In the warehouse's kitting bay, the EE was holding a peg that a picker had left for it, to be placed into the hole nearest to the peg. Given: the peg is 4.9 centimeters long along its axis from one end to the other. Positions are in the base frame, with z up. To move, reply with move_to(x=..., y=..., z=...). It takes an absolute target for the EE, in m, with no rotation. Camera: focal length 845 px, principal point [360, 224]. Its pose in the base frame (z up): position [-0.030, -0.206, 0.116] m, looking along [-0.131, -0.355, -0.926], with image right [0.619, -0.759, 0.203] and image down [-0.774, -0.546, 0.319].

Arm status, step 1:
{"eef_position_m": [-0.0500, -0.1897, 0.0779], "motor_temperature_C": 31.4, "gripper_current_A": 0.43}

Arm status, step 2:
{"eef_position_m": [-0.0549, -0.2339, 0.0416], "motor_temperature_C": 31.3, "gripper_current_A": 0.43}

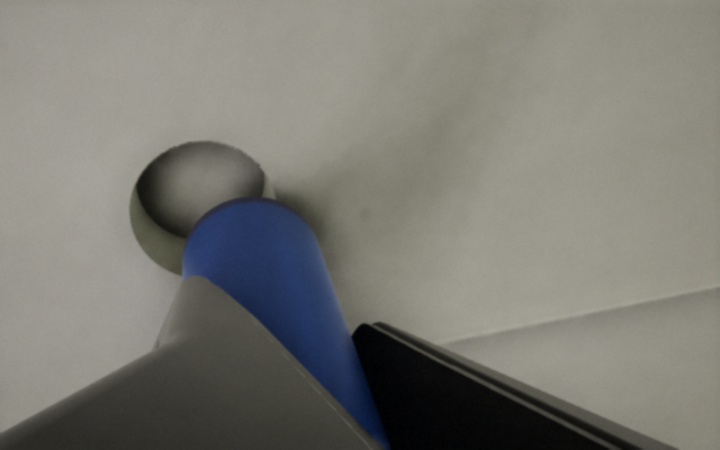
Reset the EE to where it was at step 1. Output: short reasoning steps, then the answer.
Now at [-0.0549, -0.2339, 0.0416]
Move by [0.0049, 0.0442, 0.0363]
x: -0.0549 + 0.0049 = -0.0500
y: -0.2339 + 0.0442 = -0.1897
z: 0.0416 + 0.0363 = 0.0779
Answer: move_to(x=-0.0500, y=-0.1897, z=0.0779)
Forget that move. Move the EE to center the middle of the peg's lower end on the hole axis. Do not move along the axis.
move_to(x=-0.0539, y=-0.2265, z=0.0416)
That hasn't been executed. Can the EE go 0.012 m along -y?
move_to(x=-0.0549, y=-0.2459, z=0.0416)
